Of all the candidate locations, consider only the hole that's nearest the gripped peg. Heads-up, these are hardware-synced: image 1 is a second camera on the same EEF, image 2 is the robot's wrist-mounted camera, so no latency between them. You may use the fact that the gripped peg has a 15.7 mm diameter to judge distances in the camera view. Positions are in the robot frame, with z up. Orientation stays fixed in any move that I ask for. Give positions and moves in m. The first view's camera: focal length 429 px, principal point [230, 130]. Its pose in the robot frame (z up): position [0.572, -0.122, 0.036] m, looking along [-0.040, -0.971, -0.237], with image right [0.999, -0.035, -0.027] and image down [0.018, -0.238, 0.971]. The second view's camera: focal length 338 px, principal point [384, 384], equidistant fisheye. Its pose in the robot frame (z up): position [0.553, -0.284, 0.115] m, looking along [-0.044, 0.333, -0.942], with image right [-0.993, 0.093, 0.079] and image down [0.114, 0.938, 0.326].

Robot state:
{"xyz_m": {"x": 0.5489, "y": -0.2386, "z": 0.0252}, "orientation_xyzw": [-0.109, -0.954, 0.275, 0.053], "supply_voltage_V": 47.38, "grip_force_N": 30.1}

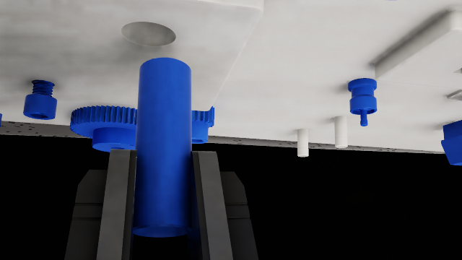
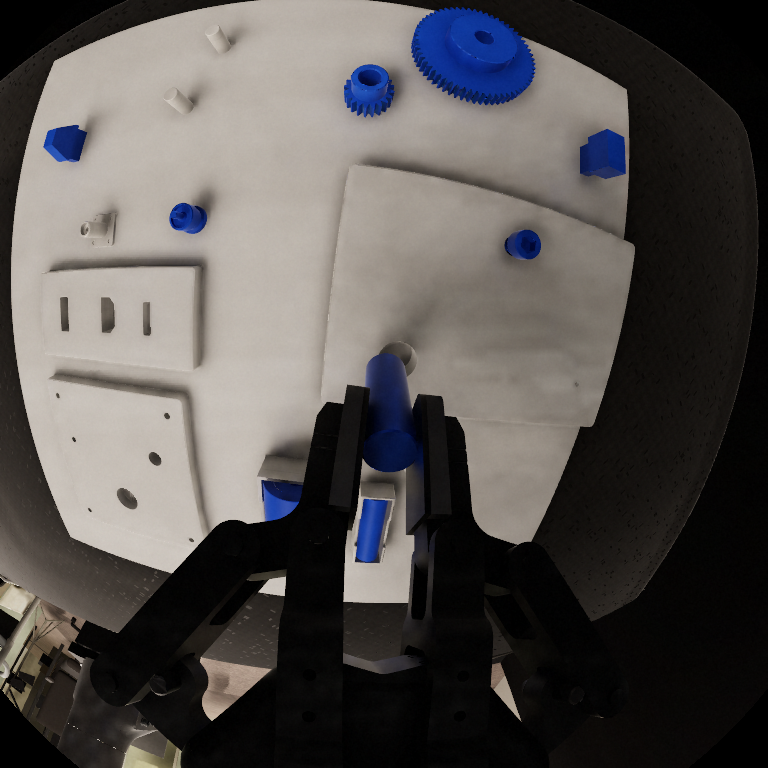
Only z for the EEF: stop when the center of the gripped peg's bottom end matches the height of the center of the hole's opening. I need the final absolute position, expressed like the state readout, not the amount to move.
{"x": 0.5489, "y": -0.2386, "z": 0.0133}
